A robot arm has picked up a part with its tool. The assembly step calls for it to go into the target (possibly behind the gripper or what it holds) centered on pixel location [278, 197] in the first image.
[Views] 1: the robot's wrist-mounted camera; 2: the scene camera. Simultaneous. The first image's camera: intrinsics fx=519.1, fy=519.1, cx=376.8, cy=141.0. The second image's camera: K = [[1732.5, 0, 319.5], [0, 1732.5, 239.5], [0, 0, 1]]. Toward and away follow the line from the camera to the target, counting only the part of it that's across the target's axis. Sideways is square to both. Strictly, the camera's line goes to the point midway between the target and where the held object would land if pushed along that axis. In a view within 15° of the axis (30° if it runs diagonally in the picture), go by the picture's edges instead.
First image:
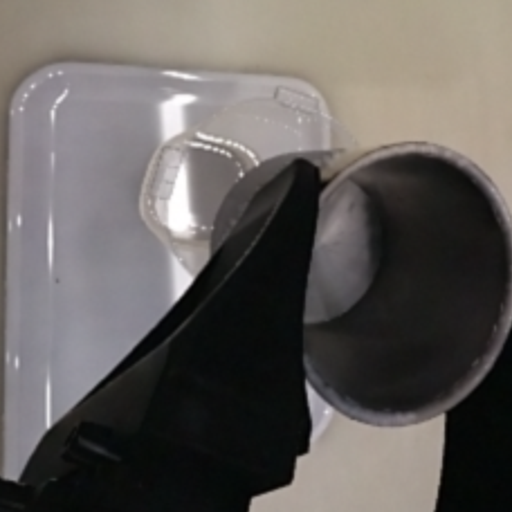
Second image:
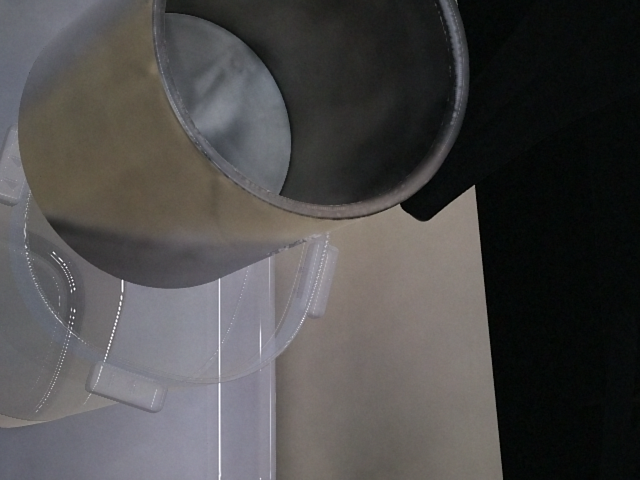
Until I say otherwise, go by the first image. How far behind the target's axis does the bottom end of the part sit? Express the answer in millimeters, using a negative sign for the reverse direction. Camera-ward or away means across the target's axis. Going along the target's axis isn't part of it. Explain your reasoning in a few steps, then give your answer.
The first image: leading end at (302,241), target at (278,197)
The second image: leading end at (160,142), target at (187,220)
Let g be the gap along the axis, d the offset away from the first image's camera, and s the offset downward in the first image
s ≈ 14.5 mm
In the first image it looks 11.5 mm out along the axis: 0.32 g + 0.94 d - 0.11 s = 11.5
In the second image it looks 2.4 mm out along the axis: 0.44 g - 0.66 d + 0.61 s = 2.4
Solving: g = 4.1 mm, d = 12.5 mm
Answer: 12.5
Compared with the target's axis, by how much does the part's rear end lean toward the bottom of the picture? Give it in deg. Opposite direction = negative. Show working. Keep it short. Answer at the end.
Leading end at (302,241)
50 mm back along its center line: (363,262)
If it were straight, that would be at (363,260)
The difference has a component of 2.1 px toward the bottom of the picture
At about 3.42 px/mm, that's 2.1 / 3.42 = 0.6 mm
Its rear end leans asin(0.6 / 50) = 1° that way, so its leading end points toward the top of the picture
Answer: 1
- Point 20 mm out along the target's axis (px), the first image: (296,199)
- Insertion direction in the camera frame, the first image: [-0.49, 0.06, 0.87]
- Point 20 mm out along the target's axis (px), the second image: (222,203)
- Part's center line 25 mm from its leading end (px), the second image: (204,115)
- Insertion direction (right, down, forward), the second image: [-0.47, 0.18, 0.87]
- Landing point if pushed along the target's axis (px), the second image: (154,146)
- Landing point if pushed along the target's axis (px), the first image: (299,240)
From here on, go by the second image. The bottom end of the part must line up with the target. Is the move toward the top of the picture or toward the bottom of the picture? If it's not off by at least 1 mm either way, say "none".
Down
